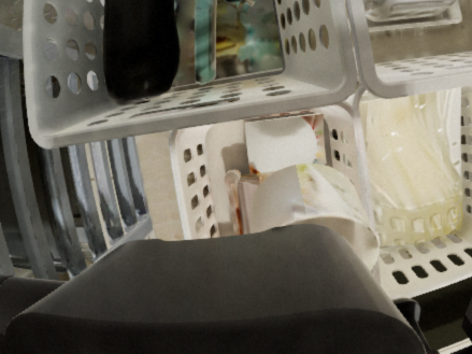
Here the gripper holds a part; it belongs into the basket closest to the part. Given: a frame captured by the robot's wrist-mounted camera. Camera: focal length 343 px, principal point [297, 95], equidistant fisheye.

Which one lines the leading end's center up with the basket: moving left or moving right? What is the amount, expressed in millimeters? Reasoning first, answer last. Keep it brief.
Leading end at [304, 208], basket at [276, 230]
Gap along the axis ≈ 25.9 mm
Pushed straight in, it lands at [300, 197]
Its miss has a component of 29.1 px right
Scale that way ≈ 1.58 px/mm
Offset = 29.1 / 1.58 = 18.4 mm
So: left, 18.4 mm

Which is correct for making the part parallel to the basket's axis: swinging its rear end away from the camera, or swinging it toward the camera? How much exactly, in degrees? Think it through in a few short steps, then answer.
If it were straight, the part would be seen about 17° from end-on
It's seen about 40° from end-on
Its rear end leans 40 - 17 = 23° away from the camera, so its leading end points toward the camera
So: toward, 23°

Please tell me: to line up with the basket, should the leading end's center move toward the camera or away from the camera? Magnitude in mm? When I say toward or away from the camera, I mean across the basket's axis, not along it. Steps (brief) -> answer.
Leading end at [304, 208], basket at [276, 230]
Gap along the axis ≈ 25.9 mm
Pushed straight in, it lands at [300, 197]
Its miss has a component of 28.7 px toward the camera
Scale that way ≈ 1.48 px/mm
Offset = 28.7 / 1.48 = 19.4 mm
So: away, 19.4 mm
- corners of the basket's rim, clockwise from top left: [171, 120], [353, 100], [370, 312], [210, 330]
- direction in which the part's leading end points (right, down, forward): [-0.12, -0.35, 0.93]
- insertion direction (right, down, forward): [-0.08, 0.04, 1.00]
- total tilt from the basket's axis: 23°
